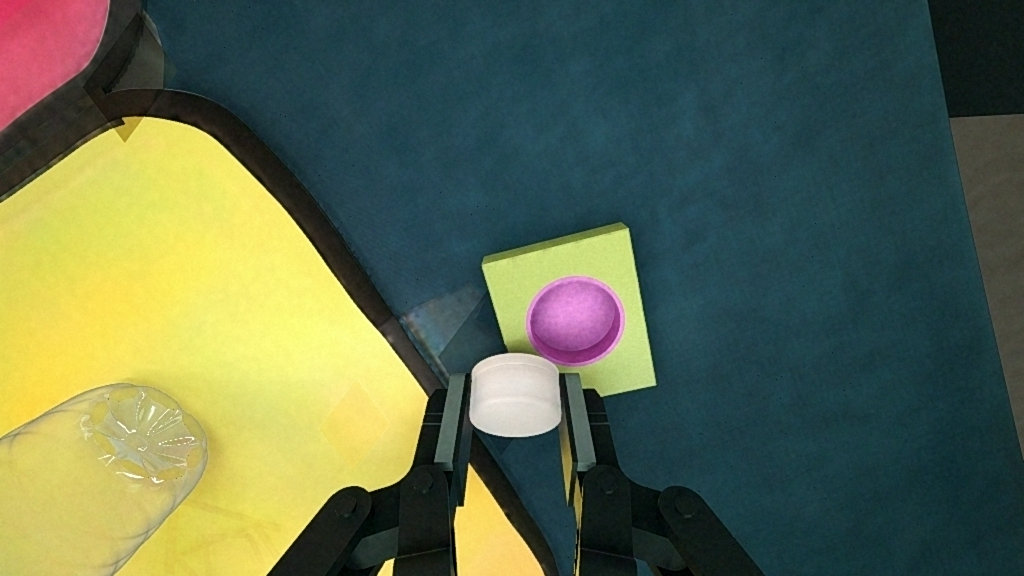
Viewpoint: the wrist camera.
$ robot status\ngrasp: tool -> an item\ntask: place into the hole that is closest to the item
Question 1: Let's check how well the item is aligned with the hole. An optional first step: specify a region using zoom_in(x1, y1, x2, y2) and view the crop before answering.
zoom_in(360, 210, 650, 500)
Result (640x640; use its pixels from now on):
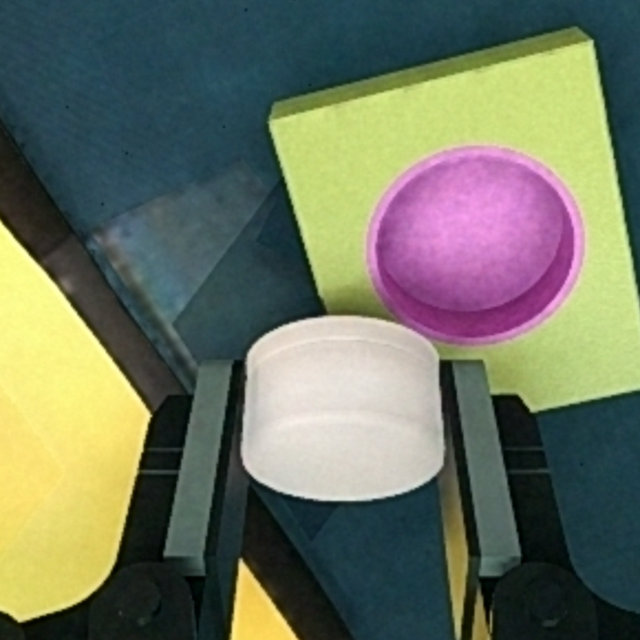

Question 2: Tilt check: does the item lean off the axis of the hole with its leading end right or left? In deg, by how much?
Right, 3°

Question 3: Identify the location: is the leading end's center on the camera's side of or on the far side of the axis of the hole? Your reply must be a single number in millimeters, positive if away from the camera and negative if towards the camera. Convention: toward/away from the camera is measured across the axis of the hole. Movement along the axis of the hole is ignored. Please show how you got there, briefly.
Leading end at (342, 366), hole at (474, 249)
Gap along the axis ≈ 14.0 mm
Pushed straight in, it lands at (343, 325)
Its miss has a component of 61.1 px away from the camera
Scale that way ≈ 5.12 px/mm
Offset = 61.1 / 5.12 = 11.9 mm
Answer: +11.9

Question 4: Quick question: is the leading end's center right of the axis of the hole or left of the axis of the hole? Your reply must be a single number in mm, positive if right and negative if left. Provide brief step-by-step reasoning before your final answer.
Leading end at (342, 366), hole at (474, 249)
Gap along the axis ≈ 14.0 mm
Pushed straight in, it lands at (343, 325)
Its miss has a component of 139.2 px left
Scale that way ≈ 5.67 px/mm
Offset = 139.2 / 5.67 = 24.6 mm
Answer: -24.6

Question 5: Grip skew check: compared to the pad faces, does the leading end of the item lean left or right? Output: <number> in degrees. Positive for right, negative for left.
0

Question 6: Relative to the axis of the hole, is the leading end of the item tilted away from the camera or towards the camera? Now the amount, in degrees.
Towards, 31°

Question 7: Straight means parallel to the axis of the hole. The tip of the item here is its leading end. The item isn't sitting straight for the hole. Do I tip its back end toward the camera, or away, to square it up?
Toward
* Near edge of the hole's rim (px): (466, 155)
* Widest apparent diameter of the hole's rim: 200 px
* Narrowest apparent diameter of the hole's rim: 180 px
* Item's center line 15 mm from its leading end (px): (343, 452)
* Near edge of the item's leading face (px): (327, 315)
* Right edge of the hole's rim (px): (574, 238)
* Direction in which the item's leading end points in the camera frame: [0.00, -0.77, 0.64]
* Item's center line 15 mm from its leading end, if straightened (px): (341, 417)
